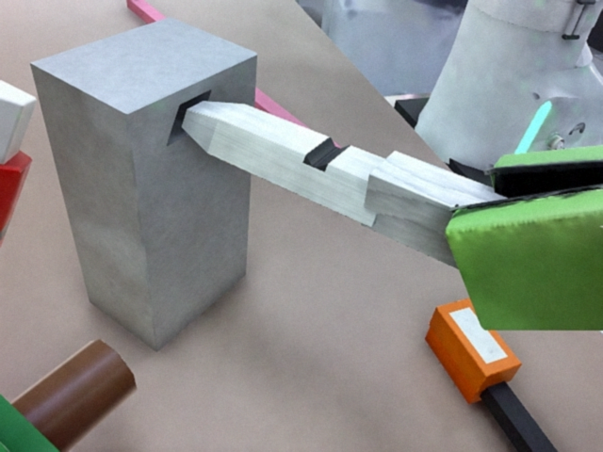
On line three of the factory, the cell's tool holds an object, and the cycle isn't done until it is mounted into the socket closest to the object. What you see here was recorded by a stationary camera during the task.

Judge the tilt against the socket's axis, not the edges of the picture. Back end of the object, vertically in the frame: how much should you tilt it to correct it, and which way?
3°, down
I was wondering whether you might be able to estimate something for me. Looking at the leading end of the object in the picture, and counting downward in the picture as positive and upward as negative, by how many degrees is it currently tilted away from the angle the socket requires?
+3°
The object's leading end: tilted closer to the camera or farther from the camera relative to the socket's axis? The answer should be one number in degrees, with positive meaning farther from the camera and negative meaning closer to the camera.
1
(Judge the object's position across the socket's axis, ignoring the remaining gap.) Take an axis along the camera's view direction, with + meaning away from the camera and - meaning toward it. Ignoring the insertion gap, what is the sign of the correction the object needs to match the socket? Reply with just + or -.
+
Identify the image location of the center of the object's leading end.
(191, 113)
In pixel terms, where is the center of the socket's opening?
(189, 117)
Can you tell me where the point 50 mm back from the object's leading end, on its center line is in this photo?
(355, 182)
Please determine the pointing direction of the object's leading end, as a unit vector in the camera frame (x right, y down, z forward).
[-0.83, -0.40, 0.40]
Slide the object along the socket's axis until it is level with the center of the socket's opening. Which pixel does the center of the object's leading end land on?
(189, 112)
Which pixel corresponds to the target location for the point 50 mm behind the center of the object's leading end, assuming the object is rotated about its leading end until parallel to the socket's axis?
(352, 193)
